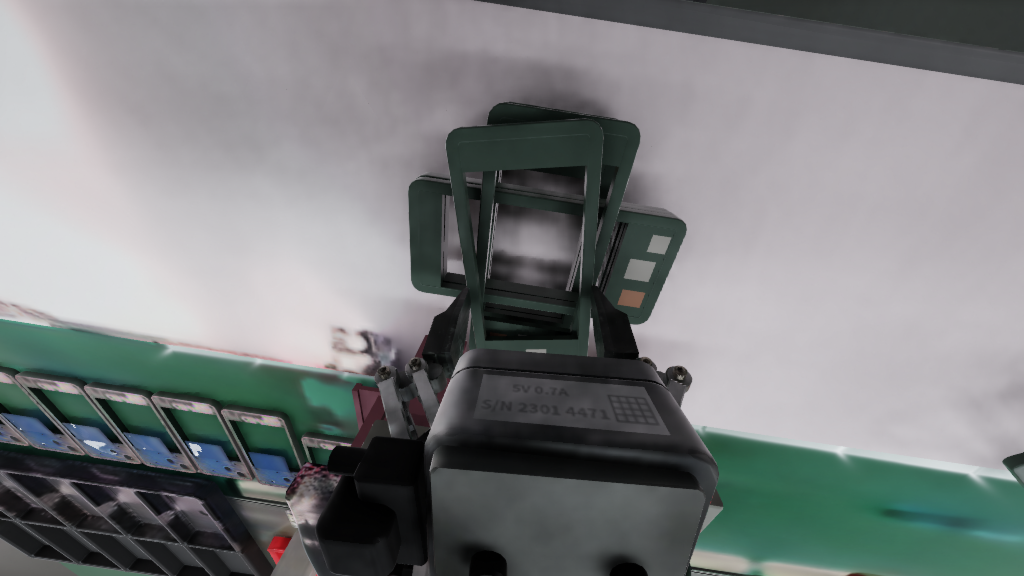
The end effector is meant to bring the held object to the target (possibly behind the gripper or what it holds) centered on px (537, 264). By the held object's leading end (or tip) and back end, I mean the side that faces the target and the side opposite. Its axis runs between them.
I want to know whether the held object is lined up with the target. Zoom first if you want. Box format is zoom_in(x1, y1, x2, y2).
zoom_in(330, 0, 790, 460)
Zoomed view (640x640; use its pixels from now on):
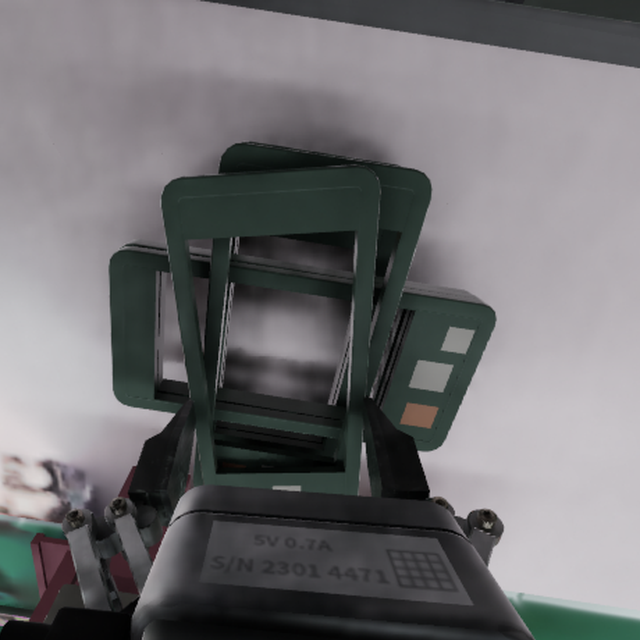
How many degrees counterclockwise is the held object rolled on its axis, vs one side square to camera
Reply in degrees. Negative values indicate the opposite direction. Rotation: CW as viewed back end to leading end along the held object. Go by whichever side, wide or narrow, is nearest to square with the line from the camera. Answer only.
3
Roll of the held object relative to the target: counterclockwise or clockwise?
Counterclockwise
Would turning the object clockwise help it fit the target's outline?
Yes.
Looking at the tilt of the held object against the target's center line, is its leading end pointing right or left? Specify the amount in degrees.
Left, 1°
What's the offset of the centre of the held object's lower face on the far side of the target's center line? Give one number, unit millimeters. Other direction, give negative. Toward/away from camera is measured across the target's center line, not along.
5.0
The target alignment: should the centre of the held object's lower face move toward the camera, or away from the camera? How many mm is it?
Toward, 5.0 mm
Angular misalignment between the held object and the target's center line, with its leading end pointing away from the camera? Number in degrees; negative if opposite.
0
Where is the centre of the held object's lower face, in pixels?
(276, 379)
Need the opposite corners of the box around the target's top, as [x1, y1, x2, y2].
[190, 137, 441, 516]
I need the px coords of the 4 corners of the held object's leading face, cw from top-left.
(160, 177), (379, 162), (354, 515), (211, 516)
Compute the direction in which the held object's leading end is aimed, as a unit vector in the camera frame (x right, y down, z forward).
[0.06, -0.50, 0.86]
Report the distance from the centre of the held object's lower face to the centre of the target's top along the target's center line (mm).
1.1 mm
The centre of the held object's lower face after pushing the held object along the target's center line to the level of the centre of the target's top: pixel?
(276, 378)
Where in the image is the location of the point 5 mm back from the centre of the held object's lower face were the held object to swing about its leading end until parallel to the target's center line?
(276, 384)
